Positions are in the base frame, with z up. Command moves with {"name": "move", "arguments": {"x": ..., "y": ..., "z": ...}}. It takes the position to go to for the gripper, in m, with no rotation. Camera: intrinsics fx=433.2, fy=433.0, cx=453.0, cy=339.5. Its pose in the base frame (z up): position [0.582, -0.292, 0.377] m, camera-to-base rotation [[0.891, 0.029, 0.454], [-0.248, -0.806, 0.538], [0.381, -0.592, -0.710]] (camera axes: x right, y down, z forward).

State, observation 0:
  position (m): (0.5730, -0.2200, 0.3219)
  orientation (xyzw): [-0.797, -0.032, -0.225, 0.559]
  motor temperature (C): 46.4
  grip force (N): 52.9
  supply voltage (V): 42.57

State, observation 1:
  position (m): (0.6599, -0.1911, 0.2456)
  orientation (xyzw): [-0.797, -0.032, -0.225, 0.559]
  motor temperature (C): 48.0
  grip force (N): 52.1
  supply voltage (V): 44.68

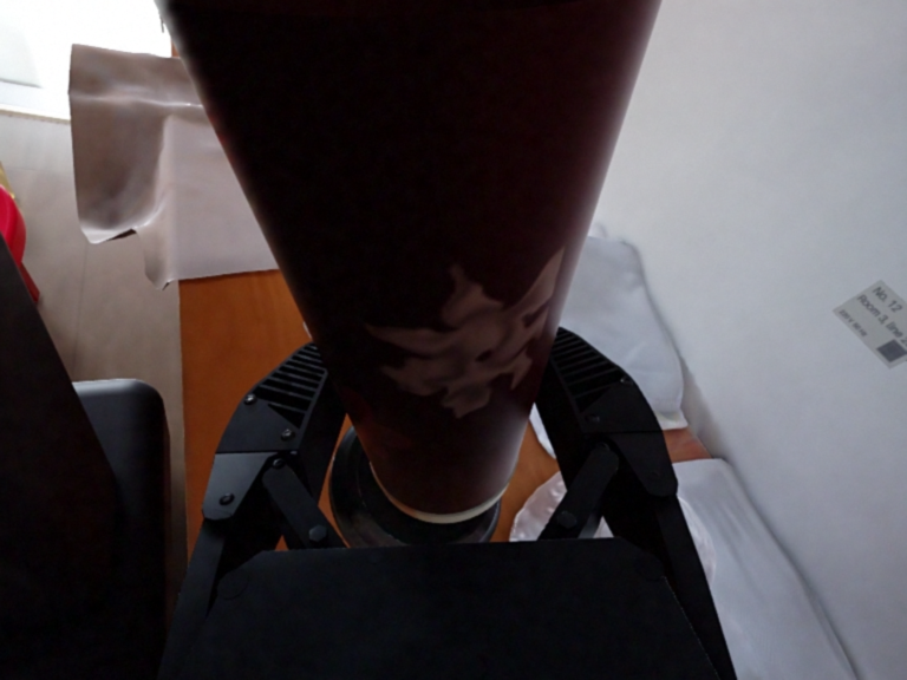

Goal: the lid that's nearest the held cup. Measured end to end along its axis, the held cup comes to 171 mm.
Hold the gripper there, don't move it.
{"name": "move", "arguments": {"x": 0.6599, "y": -0.1911, "z": 0.2456}}
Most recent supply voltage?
44.68 V
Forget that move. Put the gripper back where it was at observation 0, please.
{"name": "move", "arguments": {"x": 0.5730, "y": -0.2200, "z": 0.3219}}
